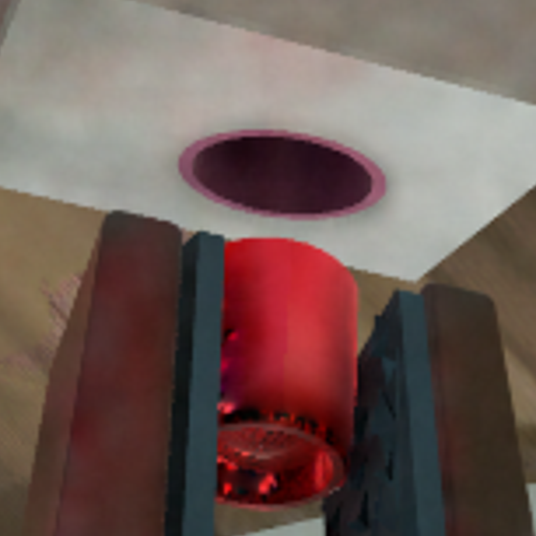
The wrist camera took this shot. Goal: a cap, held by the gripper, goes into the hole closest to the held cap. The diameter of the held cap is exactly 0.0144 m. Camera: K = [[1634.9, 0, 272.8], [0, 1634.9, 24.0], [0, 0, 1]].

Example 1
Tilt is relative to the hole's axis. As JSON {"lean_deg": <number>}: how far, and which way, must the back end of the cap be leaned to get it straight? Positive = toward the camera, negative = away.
{"lean_deg": -14.9}
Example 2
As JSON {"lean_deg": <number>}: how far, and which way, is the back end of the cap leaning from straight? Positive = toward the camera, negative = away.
{"lean_deg": 14.9}
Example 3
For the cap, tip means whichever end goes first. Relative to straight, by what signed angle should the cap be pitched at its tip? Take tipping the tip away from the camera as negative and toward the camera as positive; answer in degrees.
+14.9°
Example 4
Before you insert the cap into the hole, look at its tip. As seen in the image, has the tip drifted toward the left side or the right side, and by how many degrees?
The left side, 2.6 degrees
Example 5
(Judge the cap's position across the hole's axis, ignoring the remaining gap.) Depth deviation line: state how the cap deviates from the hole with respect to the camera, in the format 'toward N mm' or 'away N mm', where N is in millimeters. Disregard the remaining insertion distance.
toward 7.4 mm
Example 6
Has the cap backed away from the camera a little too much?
No
